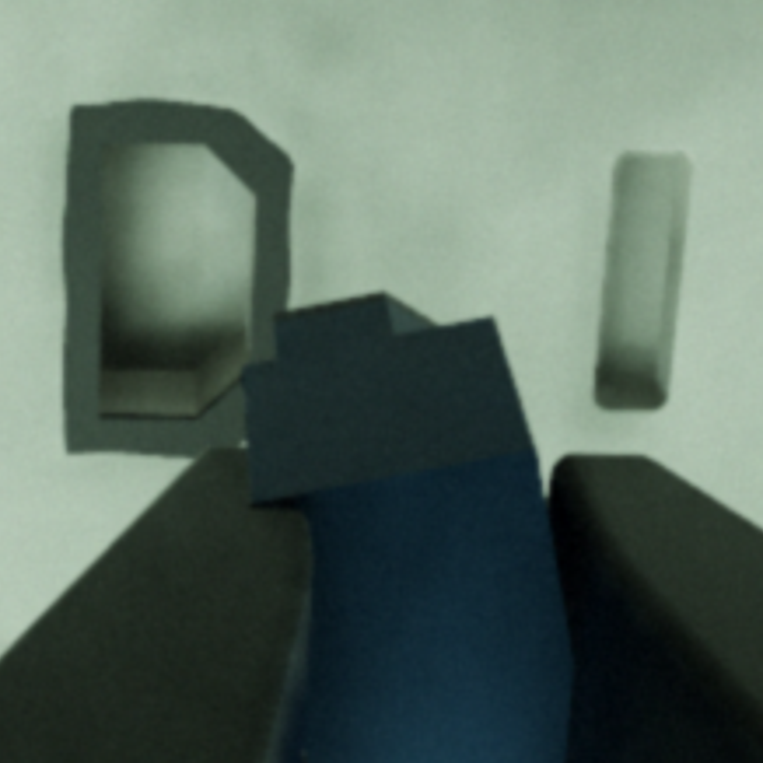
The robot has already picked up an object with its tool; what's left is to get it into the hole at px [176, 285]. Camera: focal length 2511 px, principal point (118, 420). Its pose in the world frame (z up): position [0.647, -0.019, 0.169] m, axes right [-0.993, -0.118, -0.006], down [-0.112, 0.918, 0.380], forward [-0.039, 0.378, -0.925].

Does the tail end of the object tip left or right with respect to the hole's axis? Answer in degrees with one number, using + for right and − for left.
-1.2
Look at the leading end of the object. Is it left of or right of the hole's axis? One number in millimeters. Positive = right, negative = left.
10.5
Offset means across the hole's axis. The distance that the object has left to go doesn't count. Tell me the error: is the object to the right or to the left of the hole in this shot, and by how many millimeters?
To the right, 10.5 millimeters
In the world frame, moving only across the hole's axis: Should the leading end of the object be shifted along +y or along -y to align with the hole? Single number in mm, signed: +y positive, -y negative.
3.2
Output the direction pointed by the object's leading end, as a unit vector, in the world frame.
[-0.02, -0.01, -1.00]
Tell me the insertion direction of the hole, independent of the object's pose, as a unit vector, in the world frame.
[0.00, 0.00, -1.00]
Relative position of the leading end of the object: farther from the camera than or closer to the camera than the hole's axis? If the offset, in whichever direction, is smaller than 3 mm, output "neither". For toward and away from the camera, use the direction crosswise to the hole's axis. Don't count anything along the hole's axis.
neither
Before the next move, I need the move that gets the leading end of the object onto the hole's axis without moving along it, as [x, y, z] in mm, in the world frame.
[10.0, 3.2, 0.0]
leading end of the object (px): (391, 455)
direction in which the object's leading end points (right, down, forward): [0.03, -0.39, 0.92]
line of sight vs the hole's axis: 19.3 degrees
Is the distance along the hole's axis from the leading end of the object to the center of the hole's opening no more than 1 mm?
no
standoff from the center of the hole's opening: 31.7 mm
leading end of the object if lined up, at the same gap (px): (186, 491)
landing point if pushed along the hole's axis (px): (343, 254)
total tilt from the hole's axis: 1.3 degrees
